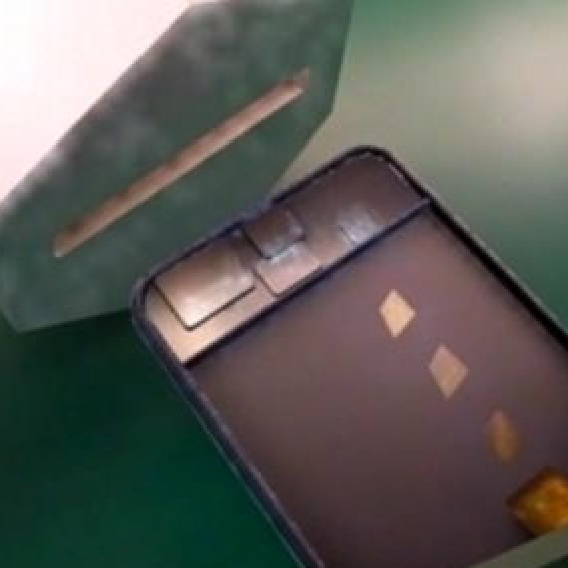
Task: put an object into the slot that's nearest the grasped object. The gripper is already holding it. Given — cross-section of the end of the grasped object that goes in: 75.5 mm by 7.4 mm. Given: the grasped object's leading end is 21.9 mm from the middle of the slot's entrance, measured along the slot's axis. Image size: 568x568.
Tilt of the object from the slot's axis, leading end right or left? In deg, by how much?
1.7° right

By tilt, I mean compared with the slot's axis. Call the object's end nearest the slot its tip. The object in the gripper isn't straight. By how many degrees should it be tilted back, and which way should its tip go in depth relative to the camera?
7.7°, tip toward the camera

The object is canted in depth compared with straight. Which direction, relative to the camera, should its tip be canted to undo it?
Toward the camera

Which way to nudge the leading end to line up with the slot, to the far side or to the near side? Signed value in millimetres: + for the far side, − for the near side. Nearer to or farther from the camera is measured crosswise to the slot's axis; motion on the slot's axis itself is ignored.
1.3

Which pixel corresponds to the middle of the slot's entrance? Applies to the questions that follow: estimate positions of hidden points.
(189, 157)

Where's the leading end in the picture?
(252, 211)

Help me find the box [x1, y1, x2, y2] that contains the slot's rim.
[51, 64, 310, 260]

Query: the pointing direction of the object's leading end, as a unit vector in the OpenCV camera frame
[-0.59, -0.58, 0.56]

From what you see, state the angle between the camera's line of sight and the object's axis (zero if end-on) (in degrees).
63.4

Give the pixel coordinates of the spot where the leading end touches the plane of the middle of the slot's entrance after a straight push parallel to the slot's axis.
(196, 149)
